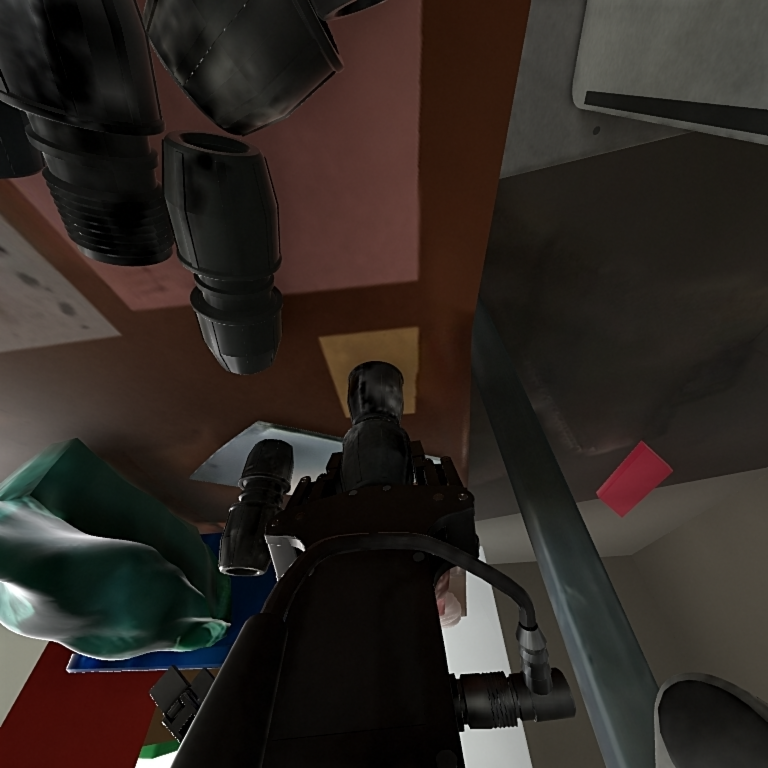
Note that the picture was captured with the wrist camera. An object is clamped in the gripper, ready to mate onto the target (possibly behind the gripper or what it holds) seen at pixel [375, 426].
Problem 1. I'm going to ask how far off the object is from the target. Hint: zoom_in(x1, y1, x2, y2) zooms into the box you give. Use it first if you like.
zoom_in(310, 360, 480, 530)
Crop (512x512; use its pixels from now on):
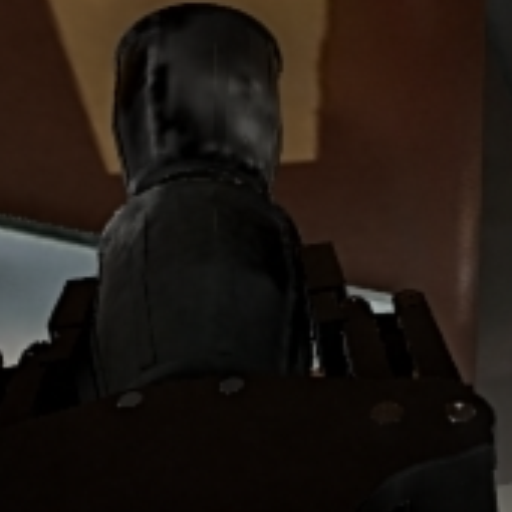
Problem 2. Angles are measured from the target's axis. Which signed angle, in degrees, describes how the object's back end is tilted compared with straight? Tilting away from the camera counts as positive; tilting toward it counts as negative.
-18°
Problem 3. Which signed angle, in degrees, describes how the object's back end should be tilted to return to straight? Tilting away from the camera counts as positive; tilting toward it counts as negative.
+18°
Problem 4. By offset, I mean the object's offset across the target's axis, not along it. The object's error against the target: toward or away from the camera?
Toward
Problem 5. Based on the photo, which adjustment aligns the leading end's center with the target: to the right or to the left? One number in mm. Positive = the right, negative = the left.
-0.6
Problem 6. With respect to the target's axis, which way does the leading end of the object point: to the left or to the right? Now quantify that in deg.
Left, 1 deg
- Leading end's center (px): (201, 261)
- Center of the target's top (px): (198, 200)
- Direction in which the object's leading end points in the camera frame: [-0.04, -0.48, 0.88]
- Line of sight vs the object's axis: 41 deg
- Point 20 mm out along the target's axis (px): (199, 272)
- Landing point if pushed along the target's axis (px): (201, 190)
